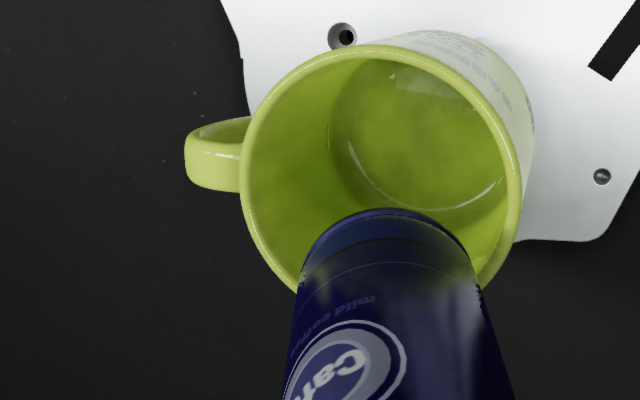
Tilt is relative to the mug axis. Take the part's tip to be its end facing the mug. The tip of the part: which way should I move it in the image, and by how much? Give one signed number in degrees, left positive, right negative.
-15.5°

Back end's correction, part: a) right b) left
b

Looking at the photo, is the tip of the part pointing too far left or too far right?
It's pointing too far left.

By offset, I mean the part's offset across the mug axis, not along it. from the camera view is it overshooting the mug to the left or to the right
to the right

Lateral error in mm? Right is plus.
7.9 mm

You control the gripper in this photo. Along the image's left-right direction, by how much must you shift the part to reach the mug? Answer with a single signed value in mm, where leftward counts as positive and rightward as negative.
+7.9 mm

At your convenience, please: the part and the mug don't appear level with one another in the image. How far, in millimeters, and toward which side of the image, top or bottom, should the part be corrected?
Toward the top, 24.4 mm

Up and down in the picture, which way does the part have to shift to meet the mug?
Up

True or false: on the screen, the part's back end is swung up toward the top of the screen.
False
